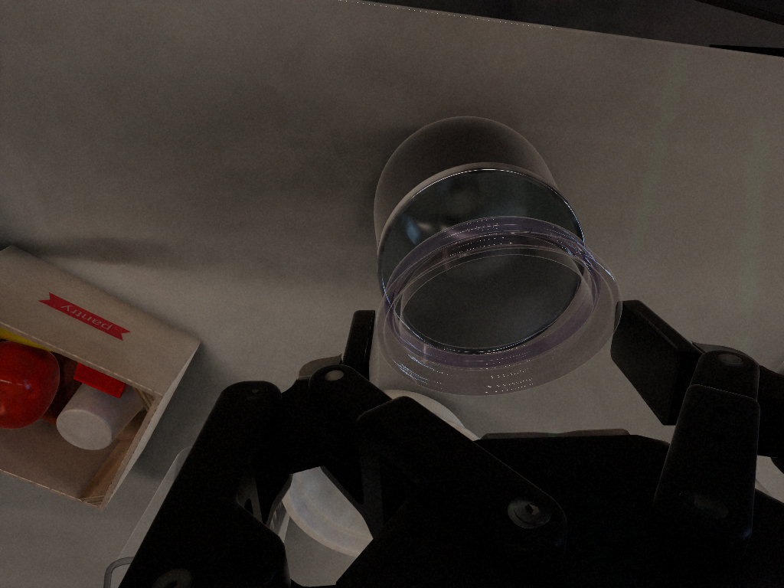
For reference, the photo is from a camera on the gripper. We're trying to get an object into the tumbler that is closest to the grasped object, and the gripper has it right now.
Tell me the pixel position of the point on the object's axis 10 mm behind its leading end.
[492, 316]

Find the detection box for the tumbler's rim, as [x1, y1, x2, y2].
[381, 173, 580, 351]

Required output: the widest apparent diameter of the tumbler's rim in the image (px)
199

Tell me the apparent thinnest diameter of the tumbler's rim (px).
173

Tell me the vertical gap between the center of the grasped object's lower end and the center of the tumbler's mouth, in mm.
18.2

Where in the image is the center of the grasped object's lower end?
[488, 294]

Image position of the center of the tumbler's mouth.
[480, 271]

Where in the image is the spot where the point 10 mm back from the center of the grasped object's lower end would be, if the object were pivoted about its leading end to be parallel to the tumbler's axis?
[492, 309]

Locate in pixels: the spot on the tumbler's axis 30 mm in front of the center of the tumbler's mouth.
[491, 311]

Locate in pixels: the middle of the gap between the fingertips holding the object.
[488, 318]

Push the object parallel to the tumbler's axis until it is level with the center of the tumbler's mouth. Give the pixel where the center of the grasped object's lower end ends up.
[481, 271]

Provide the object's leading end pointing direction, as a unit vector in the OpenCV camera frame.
[-0.02, -0.73, 0.68]

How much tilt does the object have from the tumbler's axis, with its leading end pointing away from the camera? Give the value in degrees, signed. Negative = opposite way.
-18

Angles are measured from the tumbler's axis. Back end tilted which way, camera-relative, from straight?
Away from the camera.

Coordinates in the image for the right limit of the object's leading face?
[591, 269]

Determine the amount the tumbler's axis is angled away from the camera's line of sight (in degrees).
27

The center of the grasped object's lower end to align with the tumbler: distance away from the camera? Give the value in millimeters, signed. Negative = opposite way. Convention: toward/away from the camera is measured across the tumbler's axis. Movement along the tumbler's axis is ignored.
-0.3

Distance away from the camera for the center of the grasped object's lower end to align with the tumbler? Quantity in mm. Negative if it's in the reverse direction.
-0.3
